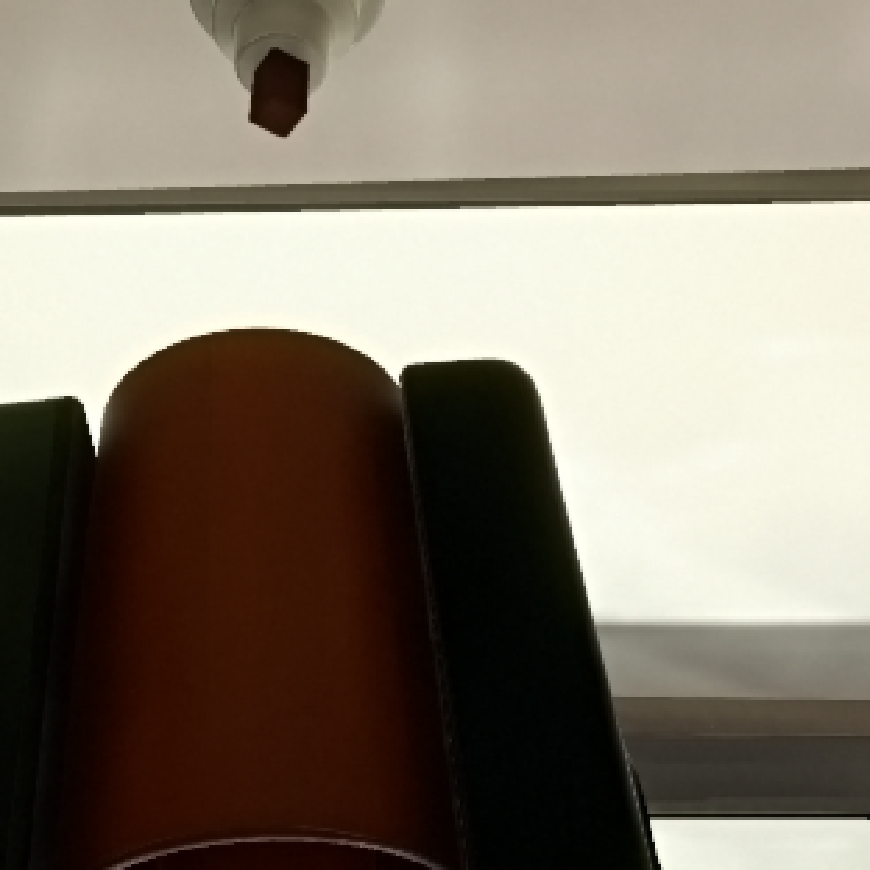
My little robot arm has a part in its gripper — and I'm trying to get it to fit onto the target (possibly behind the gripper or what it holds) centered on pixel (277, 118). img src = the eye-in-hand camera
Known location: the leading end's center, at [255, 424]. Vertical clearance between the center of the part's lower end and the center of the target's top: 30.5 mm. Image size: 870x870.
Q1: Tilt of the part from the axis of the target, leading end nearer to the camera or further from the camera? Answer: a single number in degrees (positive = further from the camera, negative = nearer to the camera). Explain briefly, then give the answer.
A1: Leading end at [255, 424]
20 mm back along its center line: [264, 787]
If it were straight, that would be at [231, 783]
The difference has a component of 2.8 px further from the camera
At about 10.03 px/mm, that's 2.8 / 10.03 = 0.3 mm
Its rear end leans asin(0.3 / 20) = 1° that way, so its leading end points nearer to the camera
Answer: -1

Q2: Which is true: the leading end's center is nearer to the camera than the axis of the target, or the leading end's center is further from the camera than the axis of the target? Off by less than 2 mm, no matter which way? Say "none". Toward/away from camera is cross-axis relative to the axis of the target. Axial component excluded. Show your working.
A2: Leading end at [255, 424], target at [277, 118]
Gap along the axis ≈ 30.5 mm
Pushed straight on, it lands at [278, 91]
Its miss has a component of 26.1 px nearer to the camera
Scale that way ≈ 9.77 px/mm
Offset = 26.1 / 9.77 = 2.7 mm
Answer: Nearer

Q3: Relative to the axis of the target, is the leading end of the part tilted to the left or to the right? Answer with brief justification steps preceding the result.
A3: Leading end at [255, 424]
20 mm back along its center line: [264, 787]
If it were straight, that would be at [231, 783]
The difference has a component of 33.7 px to the right
At about 21.23 px/mm, that's 33.7 / 21.23 = 1.6 mm
Its rear end leans asin(1.6 / 20) = 5° that way, so its leading end points to the left
Answer: Left

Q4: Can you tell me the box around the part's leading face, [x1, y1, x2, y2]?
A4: [100, 323, 409, 513]

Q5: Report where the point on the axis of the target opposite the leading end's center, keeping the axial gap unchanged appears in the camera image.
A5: [255, 452]

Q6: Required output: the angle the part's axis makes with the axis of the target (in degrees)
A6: 5 degrees
